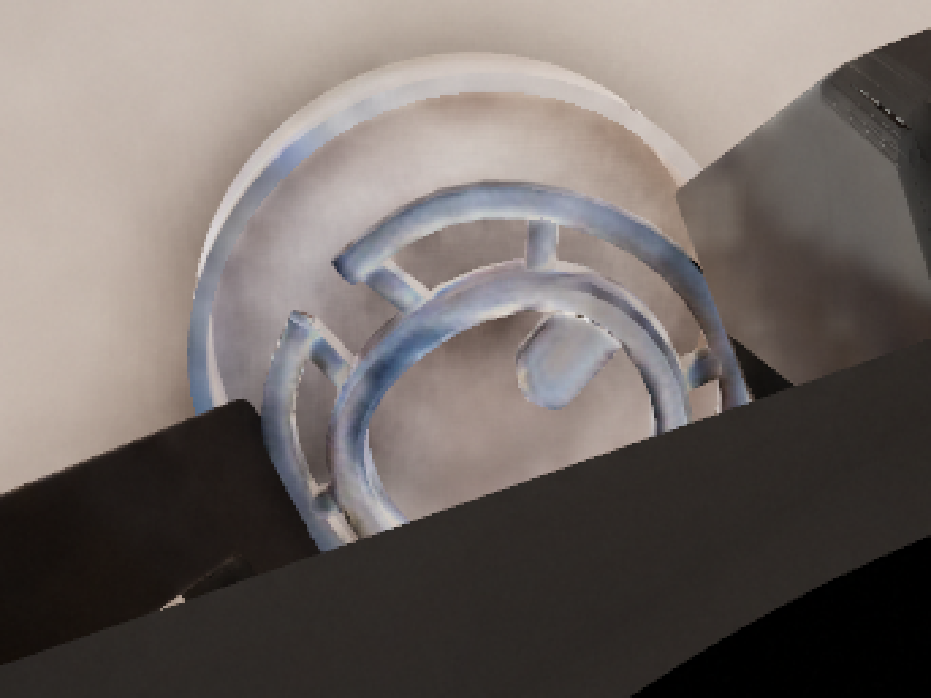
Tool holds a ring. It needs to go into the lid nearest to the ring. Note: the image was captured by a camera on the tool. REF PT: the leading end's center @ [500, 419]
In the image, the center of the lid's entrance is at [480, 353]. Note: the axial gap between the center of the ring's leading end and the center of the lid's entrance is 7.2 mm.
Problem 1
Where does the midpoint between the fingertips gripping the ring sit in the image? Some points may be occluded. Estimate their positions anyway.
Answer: [489, 373]
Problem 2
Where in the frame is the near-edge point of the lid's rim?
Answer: [384, 110]
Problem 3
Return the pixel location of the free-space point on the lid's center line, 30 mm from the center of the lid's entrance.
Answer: [561, 554]
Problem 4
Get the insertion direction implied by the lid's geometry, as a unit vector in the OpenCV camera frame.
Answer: [-0.19, -0.38, 0.91]
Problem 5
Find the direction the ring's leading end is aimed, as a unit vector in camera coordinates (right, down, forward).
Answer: [-0.01, -0.39, 0.92]
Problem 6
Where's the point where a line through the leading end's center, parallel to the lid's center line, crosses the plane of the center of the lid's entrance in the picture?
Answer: [484, 379]
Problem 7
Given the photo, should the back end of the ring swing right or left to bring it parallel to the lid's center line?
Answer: Right
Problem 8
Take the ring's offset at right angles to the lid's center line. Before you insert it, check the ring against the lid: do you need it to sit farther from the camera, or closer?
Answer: Closer
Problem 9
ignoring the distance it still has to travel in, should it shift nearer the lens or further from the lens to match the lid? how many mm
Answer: nearer the lens, 2.4 mm
